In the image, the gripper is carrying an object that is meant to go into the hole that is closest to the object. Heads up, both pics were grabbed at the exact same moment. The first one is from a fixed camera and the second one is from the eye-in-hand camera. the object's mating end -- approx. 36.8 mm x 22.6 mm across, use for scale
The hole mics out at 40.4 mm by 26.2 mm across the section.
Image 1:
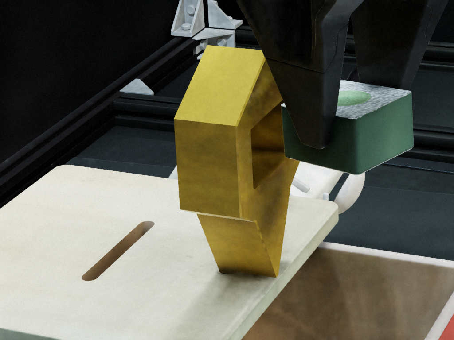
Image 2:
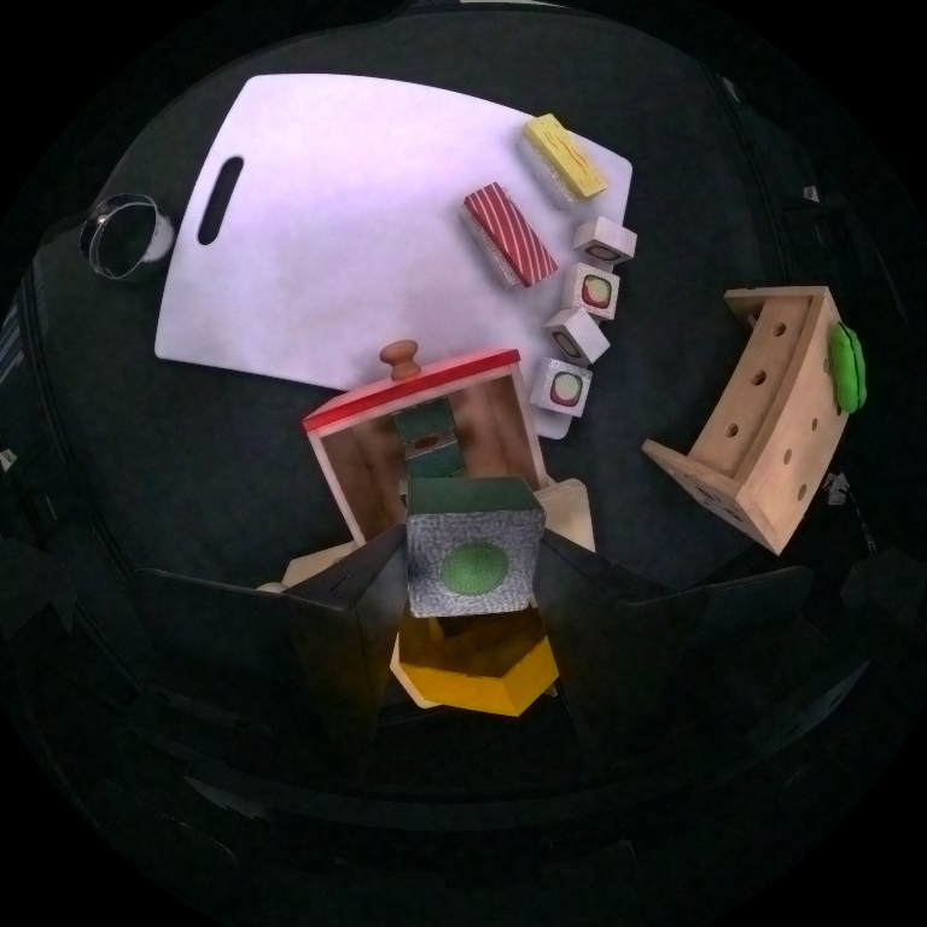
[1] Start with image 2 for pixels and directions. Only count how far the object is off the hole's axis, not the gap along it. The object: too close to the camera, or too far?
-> Too close
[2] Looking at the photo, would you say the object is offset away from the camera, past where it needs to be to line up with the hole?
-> No
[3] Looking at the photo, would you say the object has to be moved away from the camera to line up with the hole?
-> Yes
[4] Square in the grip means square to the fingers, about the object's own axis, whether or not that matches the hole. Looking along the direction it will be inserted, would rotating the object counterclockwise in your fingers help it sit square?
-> No
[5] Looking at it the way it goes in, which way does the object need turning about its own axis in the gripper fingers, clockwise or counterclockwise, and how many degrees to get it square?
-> 6° clockwise
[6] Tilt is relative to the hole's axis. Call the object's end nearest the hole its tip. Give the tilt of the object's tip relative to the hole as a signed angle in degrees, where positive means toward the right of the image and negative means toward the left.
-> -18°
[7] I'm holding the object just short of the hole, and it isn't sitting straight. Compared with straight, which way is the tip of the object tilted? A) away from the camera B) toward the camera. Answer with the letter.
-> A
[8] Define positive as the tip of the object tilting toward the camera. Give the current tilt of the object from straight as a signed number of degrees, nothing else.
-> -5
